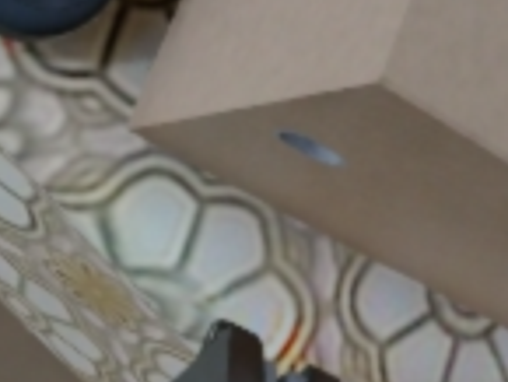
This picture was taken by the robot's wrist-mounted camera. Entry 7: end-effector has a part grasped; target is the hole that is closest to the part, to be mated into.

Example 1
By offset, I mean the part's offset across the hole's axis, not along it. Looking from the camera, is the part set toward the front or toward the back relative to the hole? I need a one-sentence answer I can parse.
It is set toward the front.
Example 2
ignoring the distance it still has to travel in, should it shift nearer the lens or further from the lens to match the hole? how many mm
further from the lens, 3.5 mm
